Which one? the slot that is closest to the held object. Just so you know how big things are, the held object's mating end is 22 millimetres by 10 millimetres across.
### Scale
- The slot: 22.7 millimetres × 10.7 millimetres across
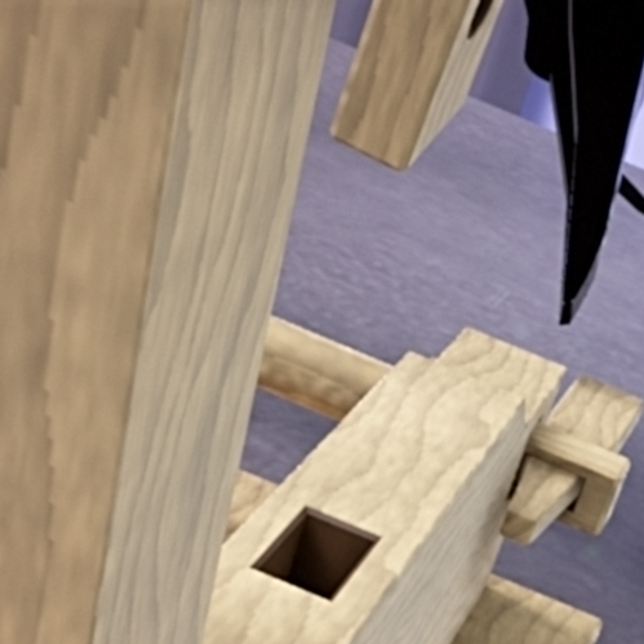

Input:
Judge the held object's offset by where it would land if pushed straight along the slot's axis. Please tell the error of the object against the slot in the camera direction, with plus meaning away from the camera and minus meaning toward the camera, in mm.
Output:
-7.0 mm
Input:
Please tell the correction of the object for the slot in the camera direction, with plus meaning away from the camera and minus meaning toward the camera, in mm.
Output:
+7.0 mm
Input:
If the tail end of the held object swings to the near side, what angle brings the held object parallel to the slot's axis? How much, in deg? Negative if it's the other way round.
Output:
-13
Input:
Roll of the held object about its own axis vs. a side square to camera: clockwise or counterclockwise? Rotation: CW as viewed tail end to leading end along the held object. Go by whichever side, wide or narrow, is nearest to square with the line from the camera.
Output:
Clockwise
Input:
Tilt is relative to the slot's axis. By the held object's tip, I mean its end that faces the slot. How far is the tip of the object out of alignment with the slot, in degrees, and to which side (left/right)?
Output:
3 degrees, left
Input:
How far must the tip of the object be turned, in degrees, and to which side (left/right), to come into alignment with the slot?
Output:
3 degrees, right
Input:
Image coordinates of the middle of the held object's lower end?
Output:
(396, 123)
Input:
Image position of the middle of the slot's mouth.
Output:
(318, 551)
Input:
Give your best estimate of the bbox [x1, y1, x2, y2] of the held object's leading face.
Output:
[324, 71, 463, 178]
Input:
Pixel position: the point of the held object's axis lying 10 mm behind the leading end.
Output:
(423, 49)
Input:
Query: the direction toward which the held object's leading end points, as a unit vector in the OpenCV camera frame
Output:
[-0.34, 0.68, 0.66]
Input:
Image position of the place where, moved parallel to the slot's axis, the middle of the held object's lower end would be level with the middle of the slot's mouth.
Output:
(263, 558)
